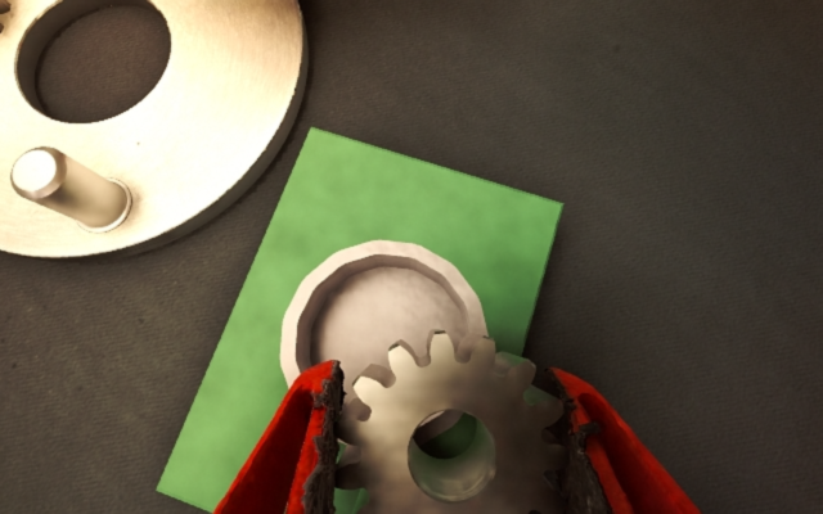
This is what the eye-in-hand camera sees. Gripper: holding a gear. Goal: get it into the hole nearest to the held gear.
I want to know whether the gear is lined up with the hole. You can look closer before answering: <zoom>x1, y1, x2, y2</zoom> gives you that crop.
<zoom>250, 44, 720, 514</zoom>
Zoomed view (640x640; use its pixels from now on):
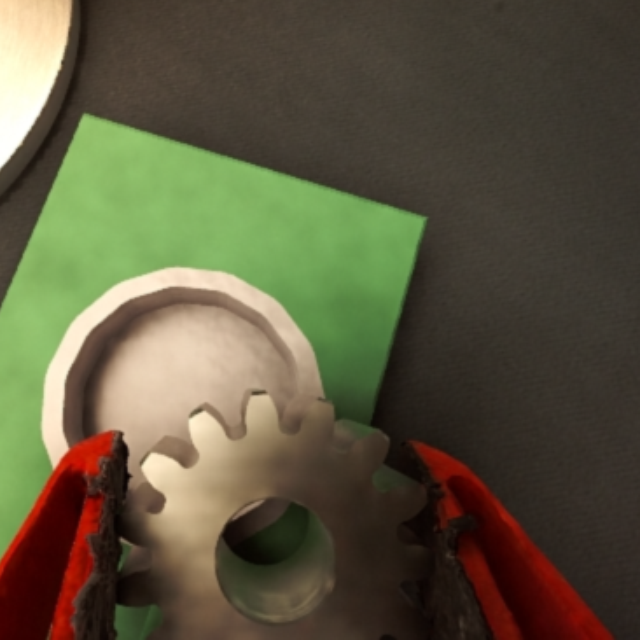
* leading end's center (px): [263, 517]
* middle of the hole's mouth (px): [182, 404]
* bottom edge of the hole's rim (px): [181, 533]
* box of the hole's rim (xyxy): [63, 286, 304, 532]
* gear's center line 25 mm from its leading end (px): [275, 559]
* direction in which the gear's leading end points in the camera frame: [0.01, 0.14, 0.99]
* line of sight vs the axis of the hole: 5 degrees
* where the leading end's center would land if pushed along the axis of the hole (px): [262, 514]
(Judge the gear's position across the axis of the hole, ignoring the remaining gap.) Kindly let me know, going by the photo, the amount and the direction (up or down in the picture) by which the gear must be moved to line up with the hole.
Up, 18.8 mm
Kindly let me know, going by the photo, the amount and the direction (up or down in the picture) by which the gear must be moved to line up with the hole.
Up, 18.8 mm
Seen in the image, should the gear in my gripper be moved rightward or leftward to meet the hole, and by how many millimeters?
Leftward, 14.1 mm
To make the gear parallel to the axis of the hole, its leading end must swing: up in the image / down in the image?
down
